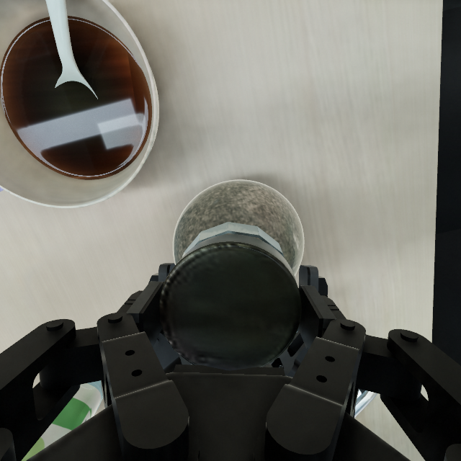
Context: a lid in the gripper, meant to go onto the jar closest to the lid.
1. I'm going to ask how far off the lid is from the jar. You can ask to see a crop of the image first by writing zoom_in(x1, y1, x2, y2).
zoom_in(150, 180, 370, 400)
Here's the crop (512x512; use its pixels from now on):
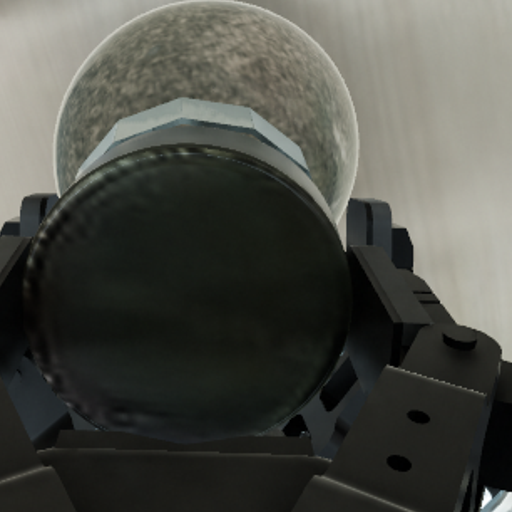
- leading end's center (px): [192, 272]
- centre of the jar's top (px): [195, 244]
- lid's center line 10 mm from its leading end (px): [192, 291]
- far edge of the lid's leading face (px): [194, 406]
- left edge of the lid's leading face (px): [43, 273]
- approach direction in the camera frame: [0.00, -0.34, 0.94]
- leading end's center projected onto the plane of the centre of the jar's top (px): [192, 260]
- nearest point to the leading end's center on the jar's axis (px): [195, 255]

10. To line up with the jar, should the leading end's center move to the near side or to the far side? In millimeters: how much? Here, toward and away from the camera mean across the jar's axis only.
near side, 4 mm

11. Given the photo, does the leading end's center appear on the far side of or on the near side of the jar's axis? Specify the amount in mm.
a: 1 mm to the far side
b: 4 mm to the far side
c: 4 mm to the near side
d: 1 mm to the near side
b

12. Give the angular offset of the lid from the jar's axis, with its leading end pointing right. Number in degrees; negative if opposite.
0

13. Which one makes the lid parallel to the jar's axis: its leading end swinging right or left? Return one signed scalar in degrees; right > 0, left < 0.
0

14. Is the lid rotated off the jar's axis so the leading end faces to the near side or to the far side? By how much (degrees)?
far side, 8°
